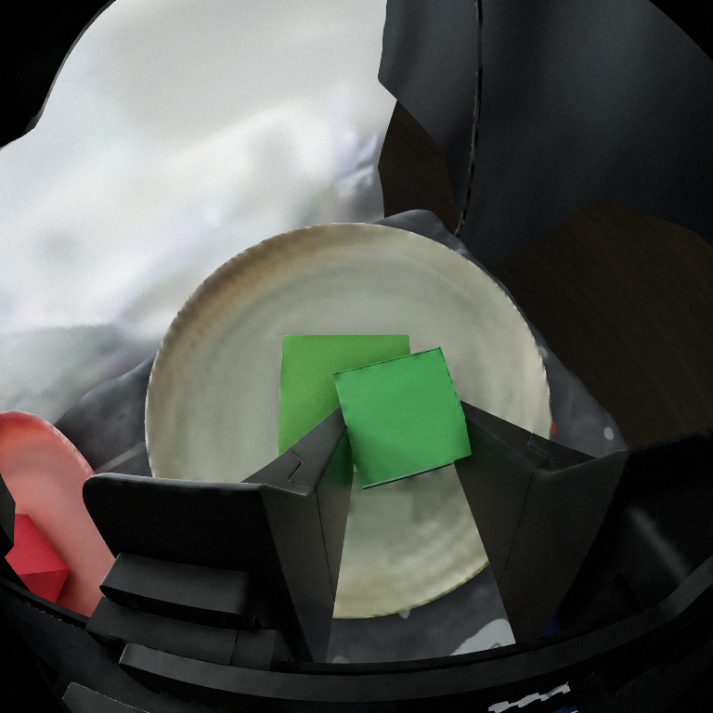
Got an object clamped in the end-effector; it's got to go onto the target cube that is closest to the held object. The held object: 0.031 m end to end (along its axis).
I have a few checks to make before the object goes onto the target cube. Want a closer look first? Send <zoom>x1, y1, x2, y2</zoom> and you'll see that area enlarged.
<zoom>250, 230, 660, 640</zoom>
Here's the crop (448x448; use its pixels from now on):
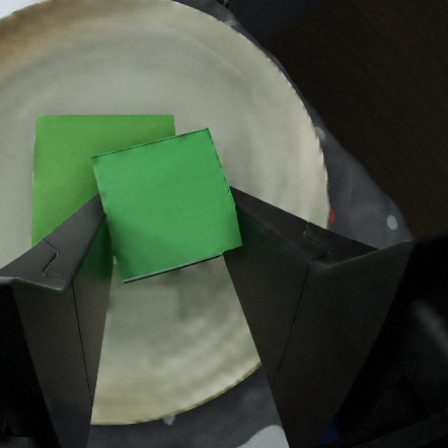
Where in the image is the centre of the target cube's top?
(105, 181)
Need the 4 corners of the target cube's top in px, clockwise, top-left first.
(36, 114), (174, 113), (183, 253), (29, 255)
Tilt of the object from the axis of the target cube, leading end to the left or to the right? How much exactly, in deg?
3 deg right
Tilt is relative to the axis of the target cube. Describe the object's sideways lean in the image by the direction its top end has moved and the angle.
Left, 3°
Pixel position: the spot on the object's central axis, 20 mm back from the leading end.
(165, 209)
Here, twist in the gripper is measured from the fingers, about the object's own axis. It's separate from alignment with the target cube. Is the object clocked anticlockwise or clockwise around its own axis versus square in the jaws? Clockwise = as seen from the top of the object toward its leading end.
anticlockwise
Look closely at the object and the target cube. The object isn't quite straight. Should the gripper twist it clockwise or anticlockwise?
clockwise
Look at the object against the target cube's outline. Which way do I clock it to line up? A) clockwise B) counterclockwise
A
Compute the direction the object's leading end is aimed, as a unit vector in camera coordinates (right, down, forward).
[0.03, 0.38, 0.92]
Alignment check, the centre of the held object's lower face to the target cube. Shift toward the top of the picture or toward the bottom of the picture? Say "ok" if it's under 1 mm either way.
up
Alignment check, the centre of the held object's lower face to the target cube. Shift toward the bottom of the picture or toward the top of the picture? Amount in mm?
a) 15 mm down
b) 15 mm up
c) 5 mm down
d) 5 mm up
b
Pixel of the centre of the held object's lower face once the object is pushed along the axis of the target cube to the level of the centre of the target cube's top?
(157, 226)
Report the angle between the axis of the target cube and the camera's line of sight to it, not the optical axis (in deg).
16
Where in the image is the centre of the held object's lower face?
(159, 223)
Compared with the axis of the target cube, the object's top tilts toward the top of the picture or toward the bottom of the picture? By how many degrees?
1 deg up
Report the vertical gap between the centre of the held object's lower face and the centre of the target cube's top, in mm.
5
